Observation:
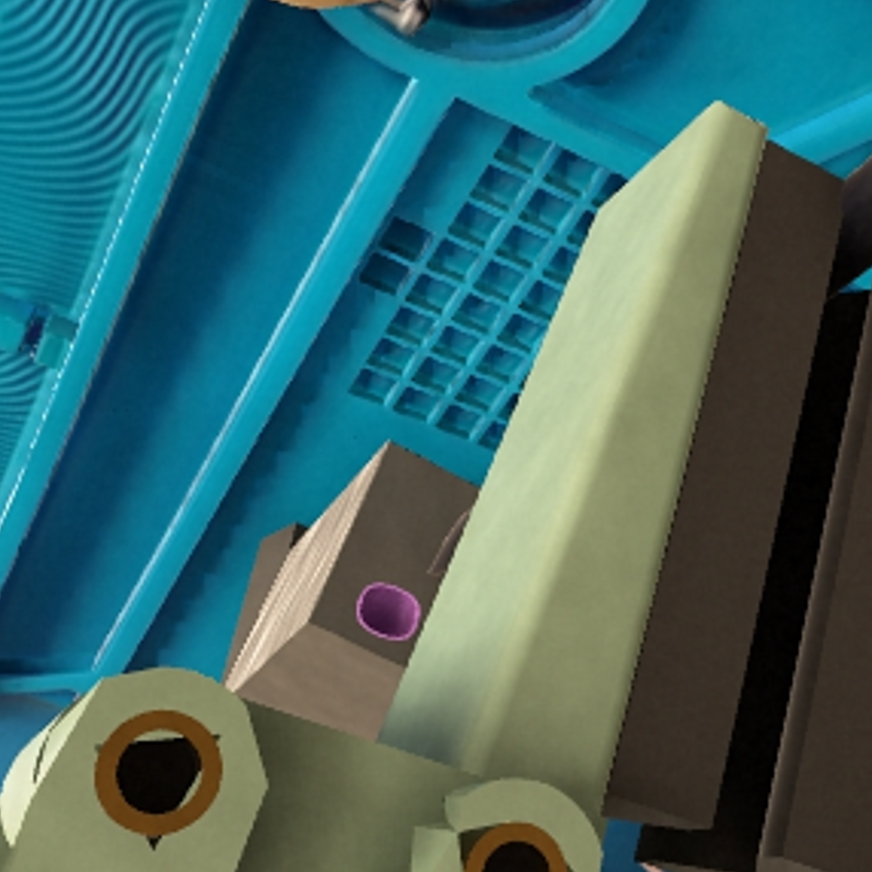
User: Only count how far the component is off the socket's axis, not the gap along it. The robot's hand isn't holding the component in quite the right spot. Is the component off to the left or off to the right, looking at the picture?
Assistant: It's off to the left.
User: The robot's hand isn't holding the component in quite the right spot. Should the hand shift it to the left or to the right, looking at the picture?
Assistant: It should shift it to the right.
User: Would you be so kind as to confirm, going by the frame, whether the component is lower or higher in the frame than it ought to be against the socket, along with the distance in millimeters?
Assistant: Lower, 5.3 mm
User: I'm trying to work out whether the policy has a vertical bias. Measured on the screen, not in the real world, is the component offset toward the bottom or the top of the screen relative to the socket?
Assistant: Bottom
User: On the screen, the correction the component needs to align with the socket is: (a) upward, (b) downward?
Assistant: (a) upward
